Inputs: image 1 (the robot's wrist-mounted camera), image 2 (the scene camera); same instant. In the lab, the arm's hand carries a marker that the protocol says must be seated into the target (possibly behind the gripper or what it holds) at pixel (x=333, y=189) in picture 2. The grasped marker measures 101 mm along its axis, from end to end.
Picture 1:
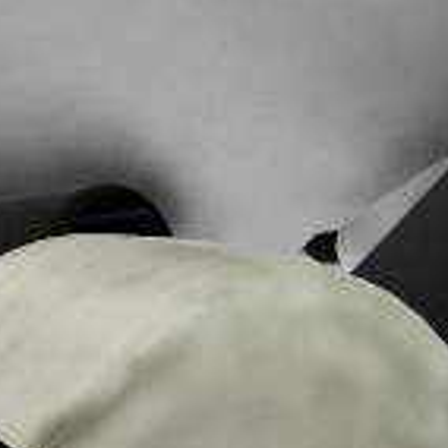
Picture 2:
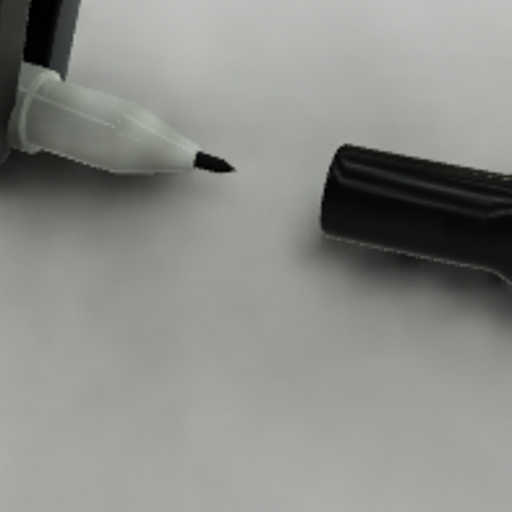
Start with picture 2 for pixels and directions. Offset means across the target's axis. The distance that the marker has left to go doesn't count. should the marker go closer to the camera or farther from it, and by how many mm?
closer to the camera, 3.4 mm
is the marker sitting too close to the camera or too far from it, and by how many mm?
too far from the camera, 3.4 mm
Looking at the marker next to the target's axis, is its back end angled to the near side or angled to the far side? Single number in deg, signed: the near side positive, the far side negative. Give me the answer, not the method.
7
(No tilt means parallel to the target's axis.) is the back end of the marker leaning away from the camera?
no
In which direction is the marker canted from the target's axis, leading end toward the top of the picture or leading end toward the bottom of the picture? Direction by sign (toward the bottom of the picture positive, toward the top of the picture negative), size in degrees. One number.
2
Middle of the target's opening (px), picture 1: (119,265)
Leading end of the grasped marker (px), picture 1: (300,250)
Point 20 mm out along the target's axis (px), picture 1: (363,240)
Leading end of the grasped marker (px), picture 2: (237,170)
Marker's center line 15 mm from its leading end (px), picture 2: (118,136)
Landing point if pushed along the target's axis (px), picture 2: (338,193)
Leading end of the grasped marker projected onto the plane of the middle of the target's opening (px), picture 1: (161,264)
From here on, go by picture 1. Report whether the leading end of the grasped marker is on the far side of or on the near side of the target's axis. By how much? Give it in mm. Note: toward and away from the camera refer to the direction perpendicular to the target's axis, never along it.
3.4 mm to the far side
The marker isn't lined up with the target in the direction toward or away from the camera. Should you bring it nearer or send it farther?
Nearer
